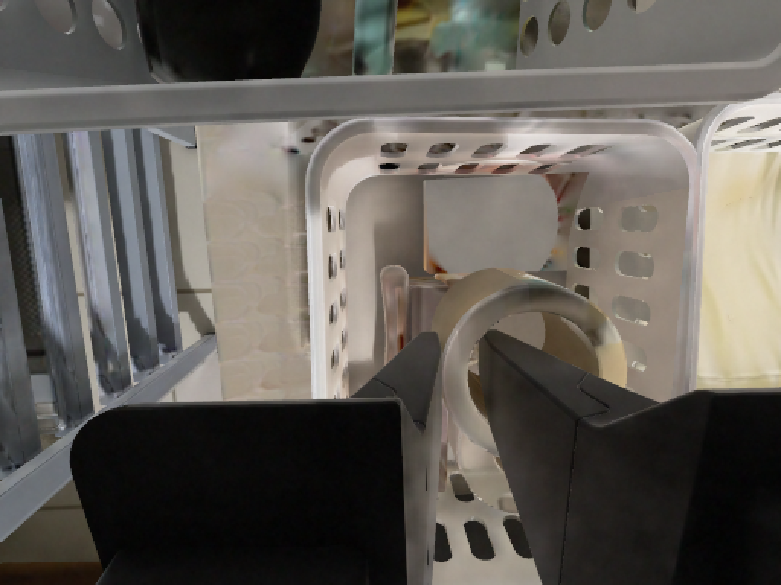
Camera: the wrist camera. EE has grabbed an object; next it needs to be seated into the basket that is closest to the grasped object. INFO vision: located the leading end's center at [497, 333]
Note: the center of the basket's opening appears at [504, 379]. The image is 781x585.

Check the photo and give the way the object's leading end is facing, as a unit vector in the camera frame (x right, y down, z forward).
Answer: [0.03, -0.14, 0.99]
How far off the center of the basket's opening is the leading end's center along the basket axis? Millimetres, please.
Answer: 7.7 mm
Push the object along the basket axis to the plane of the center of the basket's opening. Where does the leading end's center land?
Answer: [490, 328]
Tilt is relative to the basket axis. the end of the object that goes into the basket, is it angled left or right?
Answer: right
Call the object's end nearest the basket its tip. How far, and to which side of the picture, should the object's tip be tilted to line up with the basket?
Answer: 5° to the left
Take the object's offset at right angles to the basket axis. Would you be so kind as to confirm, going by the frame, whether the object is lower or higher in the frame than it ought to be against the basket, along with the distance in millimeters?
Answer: Higher, 17.1 mm
